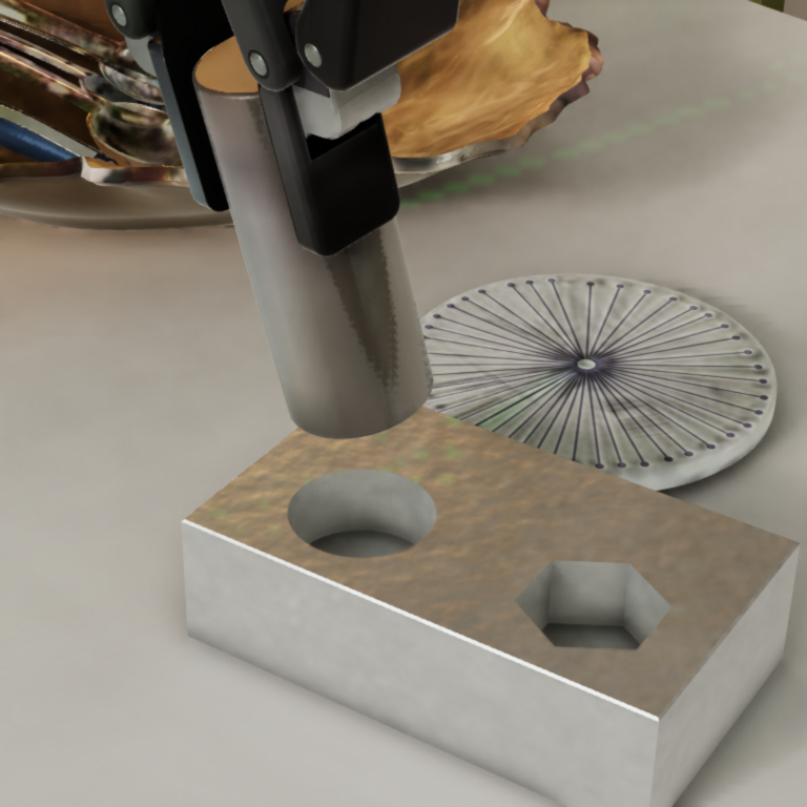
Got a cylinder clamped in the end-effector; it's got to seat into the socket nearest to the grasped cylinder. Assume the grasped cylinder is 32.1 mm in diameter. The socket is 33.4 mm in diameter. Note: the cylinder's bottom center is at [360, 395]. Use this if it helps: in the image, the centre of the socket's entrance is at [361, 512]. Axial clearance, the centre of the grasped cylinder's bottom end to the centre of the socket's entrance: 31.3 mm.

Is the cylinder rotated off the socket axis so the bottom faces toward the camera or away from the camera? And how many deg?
Away, 2°
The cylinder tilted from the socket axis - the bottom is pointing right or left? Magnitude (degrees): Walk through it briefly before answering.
Bottom at [360, 395]
30 mm back along its center line: [330, 278]
If it were straight, that would be at [361, 273]
The difference has a component of 30.8 px left
At about 4.83 px/mm, that's 30.8 / 4.83 = 6.4 mm
Its rear end leans asin(6.4 / 30) = 12° that way, so its bottom points right
So: Right, 12°
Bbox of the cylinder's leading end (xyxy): [288, 351, 434, 440]
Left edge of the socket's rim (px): [287, 511]
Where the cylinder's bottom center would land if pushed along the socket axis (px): [360, 512]
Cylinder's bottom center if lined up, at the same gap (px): [362, 395]
